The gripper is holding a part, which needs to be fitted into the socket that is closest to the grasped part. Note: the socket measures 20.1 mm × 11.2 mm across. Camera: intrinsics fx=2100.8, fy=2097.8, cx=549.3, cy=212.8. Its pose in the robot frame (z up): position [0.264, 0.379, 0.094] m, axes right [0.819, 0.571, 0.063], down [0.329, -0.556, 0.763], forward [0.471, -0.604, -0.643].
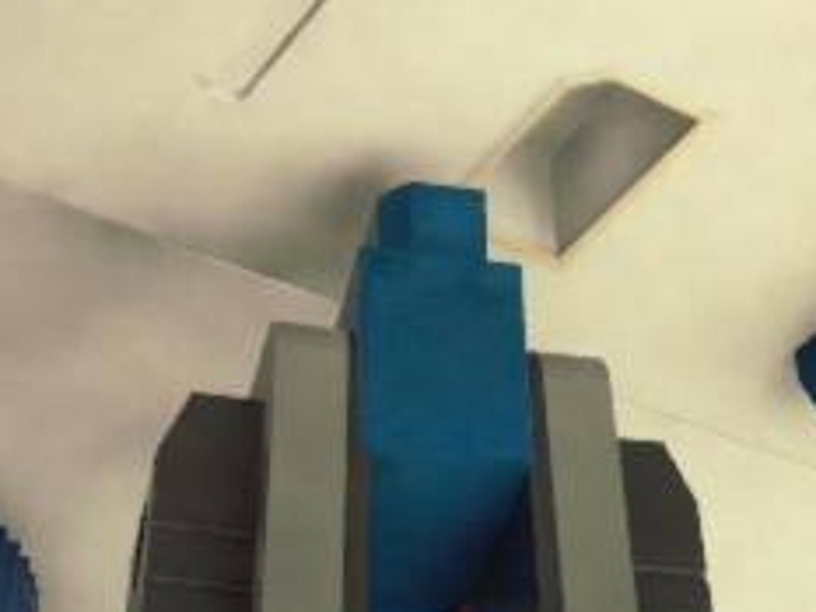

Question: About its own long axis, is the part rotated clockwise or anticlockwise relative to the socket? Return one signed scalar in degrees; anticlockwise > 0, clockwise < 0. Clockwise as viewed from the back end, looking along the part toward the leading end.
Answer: 19
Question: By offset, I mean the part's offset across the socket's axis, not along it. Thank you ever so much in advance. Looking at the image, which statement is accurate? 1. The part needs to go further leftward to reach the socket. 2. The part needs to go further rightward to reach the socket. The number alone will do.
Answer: 2
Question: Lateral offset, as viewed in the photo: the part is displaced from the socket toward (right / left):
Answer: Left
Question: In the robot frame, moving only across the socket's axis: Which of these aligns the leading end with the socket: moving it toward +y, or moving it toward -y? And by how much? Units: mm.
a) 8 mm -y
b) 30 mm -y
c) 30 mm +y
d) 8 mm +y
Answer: d
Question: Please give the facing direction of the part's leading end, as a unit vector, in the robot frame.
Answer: [0.01, 0.00, -1.00]
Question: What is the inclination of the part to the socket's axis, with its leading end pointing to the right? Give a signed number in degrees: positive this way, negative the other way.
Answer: 0
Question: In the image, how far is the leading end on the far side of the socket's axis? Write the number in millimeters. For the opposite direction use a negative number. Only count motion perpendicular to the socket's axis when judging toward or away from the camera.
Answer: 1
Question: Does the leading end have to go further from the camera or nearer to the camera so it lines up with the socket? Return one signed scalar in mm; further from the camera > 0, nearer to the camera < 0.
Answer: -1
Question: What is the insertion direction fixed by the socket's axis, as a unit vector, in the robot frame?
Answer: [0.00, 0.00, -1.00]
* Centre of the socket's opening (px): (570, 170)
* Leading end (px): (411, 252)
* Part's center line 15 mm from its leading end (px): (414, 409)
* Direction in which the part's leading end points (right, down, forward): [-0.05, -0.76, 0.65]
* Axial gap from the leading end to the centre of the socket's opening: 7 mm
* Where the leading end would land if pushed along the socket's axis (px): (410, 189)
